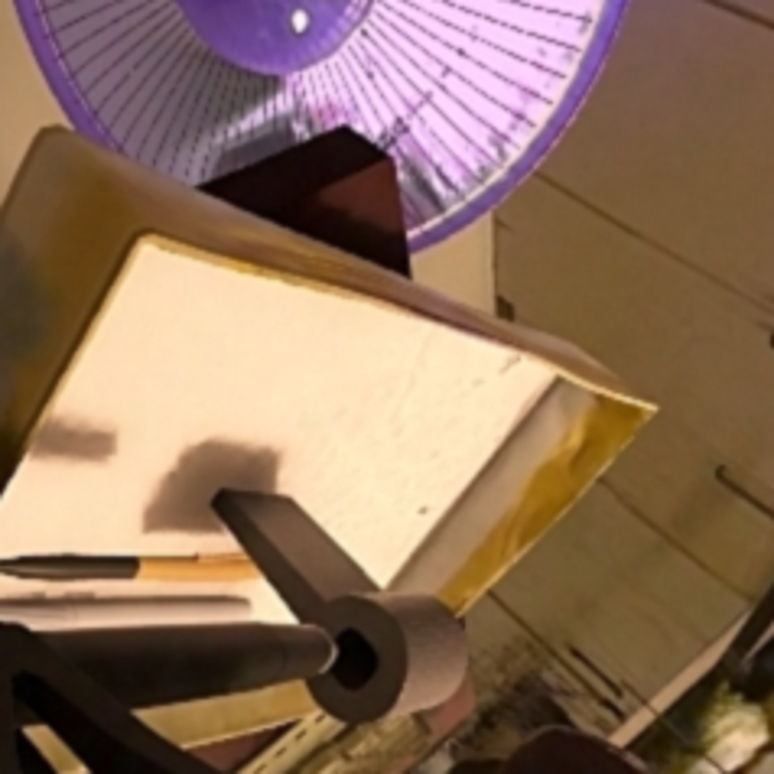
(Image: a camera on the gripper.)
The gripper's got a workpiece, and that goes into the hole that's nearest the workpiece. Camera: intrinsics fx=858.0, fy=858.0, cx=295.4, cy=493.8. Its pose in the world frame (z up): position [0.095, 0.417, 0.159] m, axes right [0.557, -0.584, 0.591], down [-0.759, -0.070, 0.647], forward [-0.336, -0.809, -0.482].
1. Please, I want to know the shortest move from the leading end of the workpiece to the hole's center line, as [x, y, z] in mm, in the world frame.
[-9.9, 0.0, -2.3]
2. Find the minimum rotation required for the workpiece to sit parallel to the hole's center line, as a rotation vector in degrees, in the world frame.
[1, 0, 1]
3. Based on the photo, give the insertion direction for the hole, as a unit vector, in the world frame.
[0.00, -1.00, 0.00]
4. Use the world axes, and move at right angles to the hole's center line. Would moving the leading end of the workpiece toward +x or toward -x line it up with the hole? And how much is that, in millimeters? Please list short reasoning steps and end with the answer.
Move toward the bottom of the picture ≈ 4.0 mm, along [-0.59, 0.00, 0.80]
Move further from the camera ≈ 9.3 mm, along [-0.80, 0.00, -0.59]
x: 4.0 × -0.59 + 9.3 × -0.8 = -9.8 mm
So: 9.8 mm -x
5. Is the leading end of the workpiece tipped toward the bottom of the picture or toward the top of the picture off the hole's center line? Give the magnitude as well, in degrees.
1° down
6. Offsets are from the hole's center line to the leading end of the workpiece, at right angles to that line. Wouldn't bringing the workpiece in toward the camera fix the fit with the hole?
No
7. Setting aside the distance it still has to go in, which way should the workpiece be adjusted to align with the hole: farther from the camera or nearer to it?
Farther
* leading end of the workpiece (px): [318, 649]
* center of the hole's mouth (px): [351, 659]
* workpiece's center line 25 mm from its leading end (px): [260, 655]
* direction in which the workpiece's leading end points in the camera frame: [0.59, 0.09, 0.80]
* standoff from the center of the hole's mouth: 29.9 mm
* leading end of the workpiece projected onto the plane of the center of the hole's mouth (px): [375, 642]
